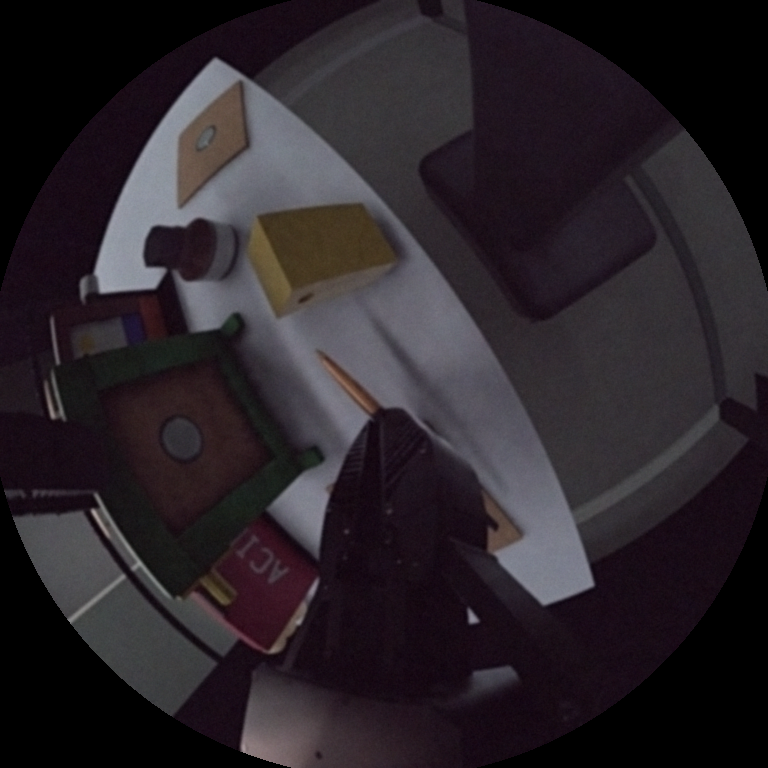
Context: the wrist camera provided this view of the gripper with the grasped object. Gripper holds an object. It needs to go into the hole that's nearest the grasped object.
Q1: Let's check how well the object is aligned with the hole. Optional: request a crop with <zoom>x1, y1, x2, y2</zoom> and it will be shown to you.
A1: <zoom>220, 260, 390, 430</zoom>
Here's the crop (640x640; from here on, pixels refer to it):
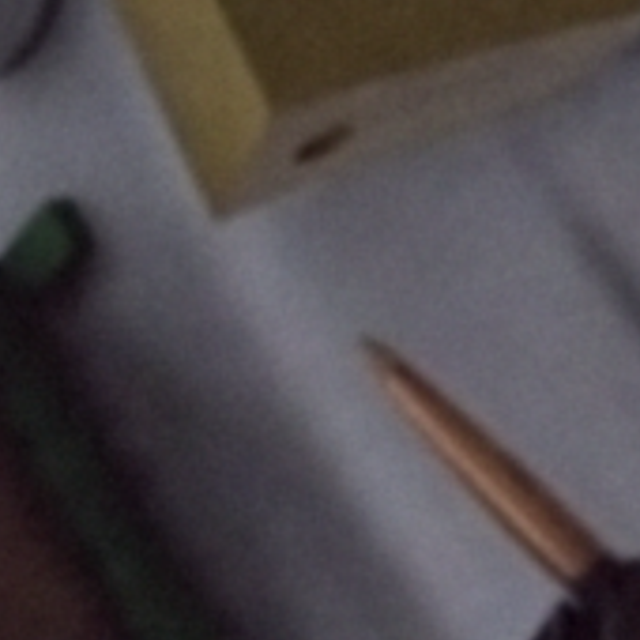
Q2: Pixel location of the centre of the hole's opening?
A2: x=323, y=144
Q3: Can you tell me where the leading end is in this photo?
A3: x=359, y=336
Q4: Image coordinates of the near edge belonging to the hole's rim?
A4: x=319, y=134
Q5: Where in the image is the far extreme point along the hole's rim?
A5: x=327, y=153
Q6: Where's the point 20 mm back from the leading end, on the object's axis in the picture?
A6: x=468, y=449
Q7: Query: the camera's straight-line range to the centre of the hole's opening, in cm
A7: 12.9 cm
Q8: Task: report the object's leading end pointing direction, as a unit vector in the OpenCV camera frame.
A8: [-0.69, -0.71, -0.13]
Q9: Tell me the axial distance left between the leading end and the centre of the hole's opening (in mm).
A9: 22.5
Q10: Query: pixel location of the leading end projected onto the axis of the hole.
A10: x=406, y=302
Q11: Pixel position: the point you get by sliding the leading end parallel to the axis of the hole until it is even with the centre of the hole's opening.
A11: x=281, y=185
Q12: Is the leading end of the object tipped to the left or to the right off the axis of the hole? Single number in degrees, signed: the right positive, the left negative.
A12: -16
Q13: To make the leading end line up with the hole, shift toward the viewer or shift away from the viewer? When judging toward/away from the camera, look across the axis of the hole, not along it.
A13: Toward
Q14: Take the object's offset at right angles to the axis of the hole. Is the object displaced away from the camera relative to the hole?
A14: Yes
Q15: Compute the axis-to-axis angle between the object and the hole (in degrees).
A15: 16
